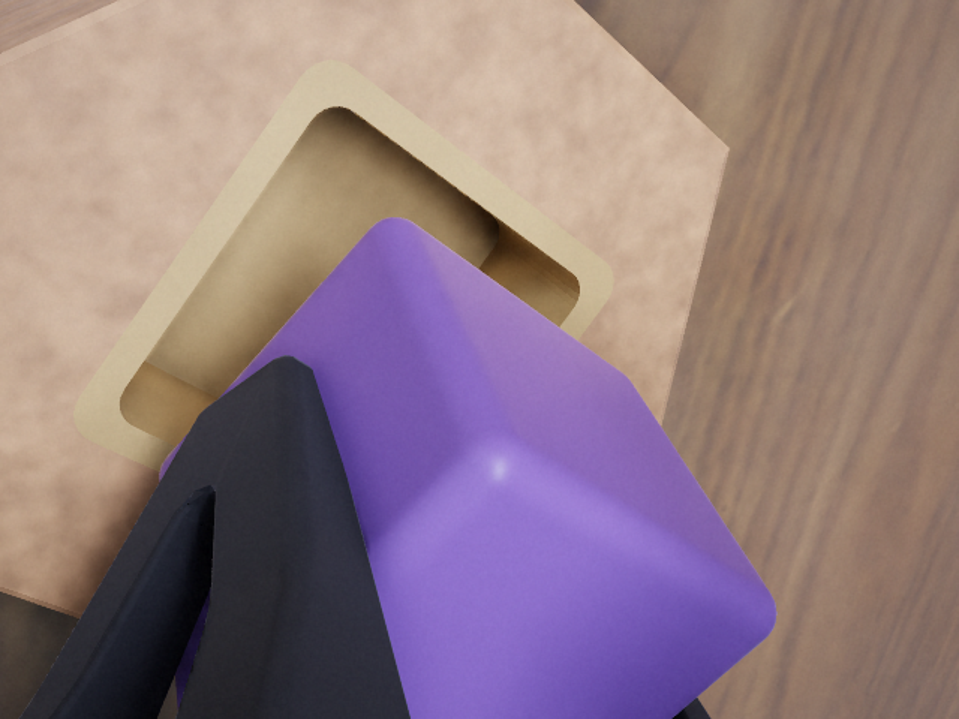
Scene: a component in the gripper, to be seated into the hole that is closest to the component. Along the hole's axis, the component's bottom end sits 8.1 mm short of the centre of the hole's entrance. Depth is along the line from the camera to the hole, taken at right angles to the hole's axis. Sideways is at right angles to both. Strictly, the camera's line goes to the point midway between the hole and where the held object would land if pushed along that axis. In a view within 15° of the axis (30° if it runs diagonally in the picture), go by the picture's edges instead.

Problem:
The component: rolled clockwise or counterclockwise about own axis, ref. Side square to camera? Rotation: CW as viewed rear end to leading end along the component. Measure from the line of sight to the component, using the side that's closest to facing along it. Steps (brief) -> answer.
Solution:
Across its leading end, its midline runs from (293, 530) to (518, 295)
Square to the camera, that would run from (237, 478) to (561, 358)
So it's rolled about 33° counterclockwise
Answer: Counterclockwise
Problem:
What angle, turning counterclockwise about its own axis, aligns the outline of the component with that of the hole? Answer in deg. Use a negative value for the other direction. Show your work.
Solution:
Across its leading end, its midline runs from (293, 530) to (518, 295)
Matched to the hole, that would run from (295, 531) to (516, 294)
So it's rolled about 1° clockwise
Answer: 1
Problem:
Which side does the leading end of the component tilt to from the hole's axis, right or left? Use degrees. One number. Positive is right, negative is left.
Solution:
11
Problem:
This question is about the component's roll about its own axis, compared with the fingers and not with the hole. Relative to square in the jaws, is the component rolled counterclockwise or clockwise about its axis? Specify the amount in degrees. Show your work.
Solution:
Across its leading end, its midline runs from (293, 530) to (518, 295)
Square in the fingers, that would run from (291, 529) to (520, 297)
So it's rolled about 1° counterclockwise
Answer: 1° counterclockwise
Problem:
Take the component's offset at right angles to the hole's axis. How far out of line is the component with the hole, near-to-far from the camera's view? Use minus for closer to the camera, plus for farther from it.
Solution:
+6.0 mm
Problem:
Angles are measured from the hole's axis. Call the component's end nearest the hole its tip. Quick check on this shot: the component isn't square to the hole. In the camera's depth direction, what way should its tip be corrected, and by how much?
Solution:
Away from the camera, 4°
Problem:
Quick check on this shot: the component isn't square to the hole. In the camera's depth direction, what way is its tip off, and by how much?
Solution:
Toward the camera, 4°
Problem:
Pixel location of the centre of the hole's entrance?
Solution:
(366, 345)
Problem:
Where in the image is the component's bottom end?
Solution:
(401, 417)
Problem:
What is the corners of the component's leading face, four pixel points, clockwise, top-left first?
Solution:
(386, 200), (628, 375), (413, 586), (151, 464)
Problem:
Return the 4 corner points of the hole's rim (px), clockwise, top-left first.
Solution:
(329, 93), (590, 286), (395, 548), (106, 414)
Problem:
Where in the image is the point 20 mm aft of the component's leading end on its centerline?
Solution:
(443, 533)
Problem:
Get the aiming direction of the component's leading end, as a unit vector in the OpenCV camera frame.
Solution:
[-0.27, -0.56, 0.78]
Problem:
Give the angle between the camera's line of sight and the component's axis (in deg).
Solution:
40
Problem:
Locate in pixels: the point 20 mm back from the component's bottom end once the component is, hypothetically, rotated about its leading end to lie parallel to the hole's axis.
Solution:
(468, 504)
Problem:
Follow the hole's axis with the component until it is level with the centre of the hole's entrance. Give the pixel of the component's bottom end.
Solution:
(378, 388)
